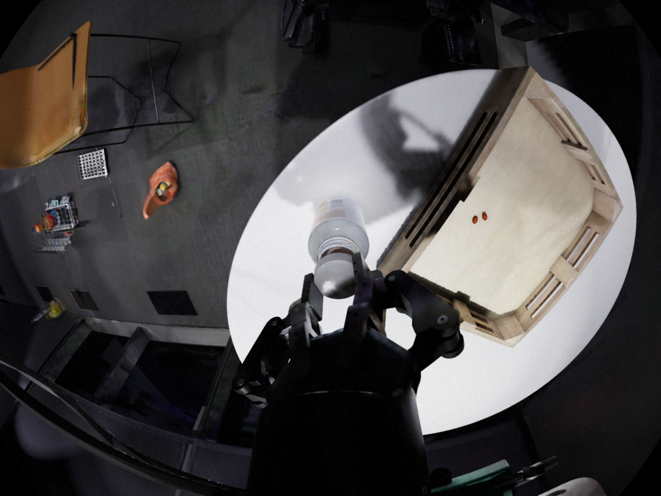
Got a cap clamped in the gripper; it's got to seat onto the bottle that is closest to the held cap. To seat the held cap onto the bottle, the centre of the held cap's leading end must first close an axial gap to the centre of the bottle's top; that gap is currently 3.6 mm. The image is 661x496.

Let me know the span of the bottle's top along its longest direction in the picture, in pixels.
42 px

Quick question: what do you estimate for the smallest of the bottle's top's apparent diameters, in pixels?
35 px

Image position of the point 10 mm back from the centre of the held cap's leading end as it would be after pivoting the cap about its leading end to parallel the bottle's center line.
(338, 280)

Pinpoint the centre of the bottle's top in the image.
(338, 263)

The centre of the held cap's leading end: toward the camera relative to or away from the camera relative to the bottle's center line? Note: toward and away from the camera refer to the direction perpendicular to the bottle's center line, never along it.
away

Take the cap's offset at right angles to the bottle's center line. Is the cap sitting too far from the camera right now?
Yes

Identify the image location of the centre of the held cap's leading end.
(338, 273)

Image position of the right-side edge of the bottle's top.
(359, 263)

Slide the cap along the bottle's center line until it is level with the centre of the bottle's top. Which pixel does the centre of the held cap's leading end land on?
(338, 270)

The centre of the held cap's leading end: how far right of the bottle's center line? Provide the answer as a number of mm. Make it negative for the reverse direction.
0.0

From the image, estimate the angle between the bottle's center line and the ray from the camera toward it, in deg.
33°

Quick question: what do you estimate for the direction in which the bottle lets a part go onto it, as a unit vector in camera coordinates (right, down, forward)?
[0.03, -0.49, 0.87]

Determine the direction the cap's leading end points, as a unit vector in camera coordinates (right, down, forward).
[0.01, -0.51, 0.86]

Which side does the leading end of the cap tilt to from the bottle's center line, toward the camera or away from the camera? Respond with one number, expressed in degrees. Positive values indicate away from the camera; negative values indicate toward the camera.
-1

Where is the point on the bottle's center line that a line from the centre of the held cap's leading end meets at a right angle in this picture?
(338, 265)
